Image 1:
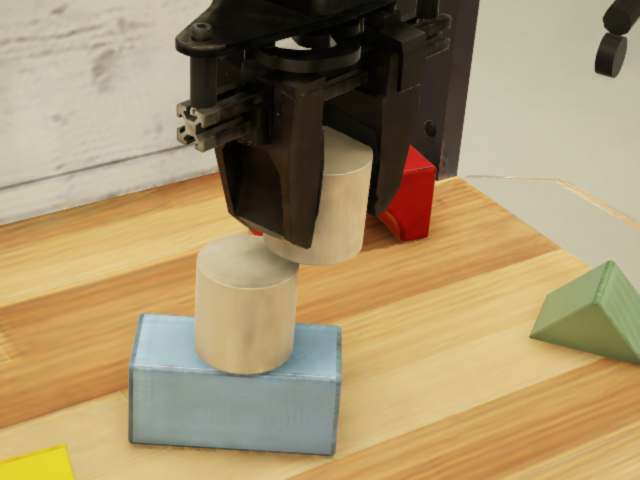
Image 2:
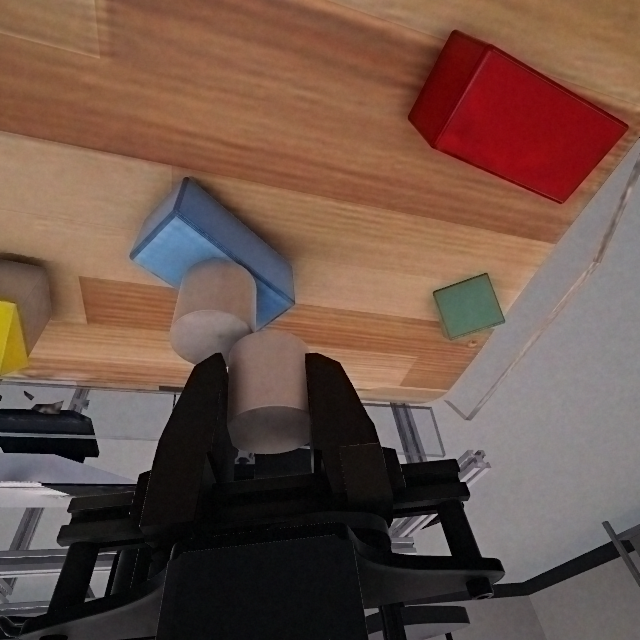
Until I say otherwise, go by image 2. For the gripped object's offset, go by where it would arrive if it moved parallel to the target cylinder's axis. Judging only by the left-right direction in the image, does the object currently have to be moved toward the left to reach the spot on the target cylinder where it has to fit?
Yes
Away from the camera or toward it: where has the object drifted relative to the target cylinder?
Away from it
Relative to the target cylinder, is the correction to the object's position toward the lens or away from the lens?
Toward the lens
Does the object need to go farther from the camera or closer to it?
Closer to the camera, by 4.3 mm.
